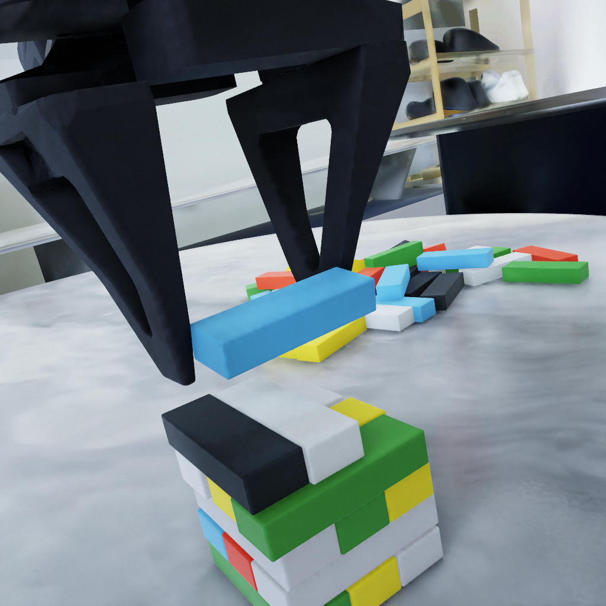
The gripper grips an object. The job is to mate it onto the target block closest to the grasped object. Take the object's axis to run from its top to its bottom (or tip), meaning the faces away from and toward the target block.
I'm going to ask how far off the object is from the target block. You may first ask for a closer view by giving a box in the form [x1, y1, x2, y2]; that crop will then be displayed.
[140, 270, 470, 600]
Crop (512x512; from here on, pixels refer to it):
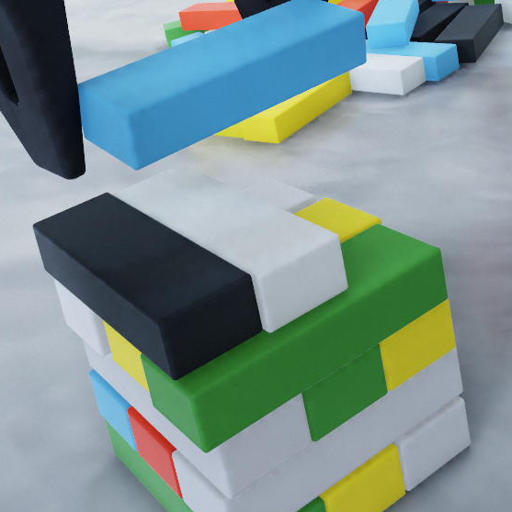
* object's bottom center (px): (233, 99)
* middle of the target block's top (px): (314, 226)
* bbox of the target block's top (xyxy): [246, 195, 383, 263]
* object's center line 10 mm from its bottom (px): (226, 47)
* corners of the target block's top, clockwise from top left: (246, 236), (326, 195), (383, 217), (301, 263)
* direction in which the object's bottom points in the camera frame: [0.10, 0.91, 0.39]
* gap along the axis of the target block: 28.7 mm
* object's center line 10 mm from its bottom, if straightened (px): (221, 45)
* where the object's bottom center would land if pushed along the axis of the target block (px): (263, 244)

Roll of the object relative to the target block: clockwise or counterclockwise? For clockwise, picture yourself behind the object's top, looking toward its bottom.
counterclockwise

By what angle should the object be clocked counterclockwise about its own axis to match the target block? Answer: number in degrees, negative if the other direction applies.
-3

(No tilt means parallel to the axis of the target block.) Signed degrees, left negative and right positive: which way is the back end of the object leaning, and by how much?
+5°

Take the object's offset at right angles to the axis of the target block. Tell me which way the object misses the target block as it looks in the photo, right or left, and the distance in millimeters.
Left, 9.9 millimeters

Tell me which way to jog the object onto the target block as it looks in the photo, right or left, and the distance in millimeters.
Right, 9.9 millimeters

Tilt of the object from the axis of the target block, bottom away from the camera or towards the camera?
away

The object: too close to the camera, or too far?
Too close

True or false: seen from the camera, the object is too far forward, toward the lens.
True
